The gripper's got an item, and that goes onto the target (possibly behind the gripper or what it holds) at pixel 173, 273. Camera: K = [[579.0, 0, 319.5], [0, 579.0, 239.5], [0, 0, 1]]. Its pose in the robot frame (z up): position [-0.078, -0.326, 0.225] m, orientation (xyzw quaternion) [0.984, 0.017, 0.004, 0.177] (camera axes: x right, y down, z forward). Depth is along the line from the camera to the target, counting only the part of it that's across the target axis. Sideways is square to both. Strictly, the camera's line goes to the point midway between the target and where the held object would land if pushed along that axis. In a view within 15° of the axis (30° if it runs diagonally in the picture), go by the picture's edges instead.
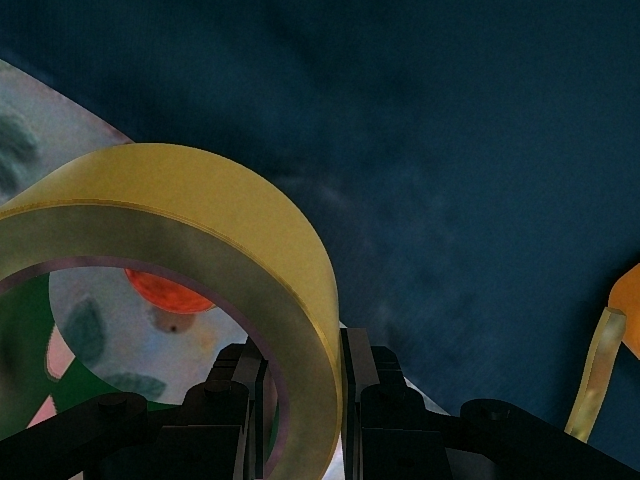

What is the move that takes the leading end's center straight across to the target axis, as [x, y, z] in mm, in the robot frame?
[-3.0, 3.7, 0.0]

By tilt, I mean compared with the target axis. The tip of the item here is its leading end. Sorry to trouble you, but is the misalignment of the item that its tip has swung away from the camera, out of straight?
No

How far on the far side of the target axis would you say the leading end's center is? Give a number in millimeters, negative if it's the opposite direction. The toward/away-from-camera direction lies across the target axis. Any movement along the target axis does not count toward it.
1.9

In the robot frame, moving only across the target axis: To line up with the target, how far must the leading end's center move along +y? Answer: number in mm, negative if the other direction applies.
3.7

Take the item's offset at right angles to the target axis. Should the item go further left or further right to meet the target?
left

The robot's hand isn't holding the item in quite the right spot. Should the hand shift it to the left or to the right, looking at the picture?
It should shift it to the left.
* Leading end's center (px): (170, 307)
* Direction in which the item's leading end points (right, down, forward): [0.01, -0.39, 0.92]
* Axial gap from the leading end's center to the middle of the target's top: 17.5 mm
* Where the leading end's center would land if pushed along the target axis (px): (182, 283)
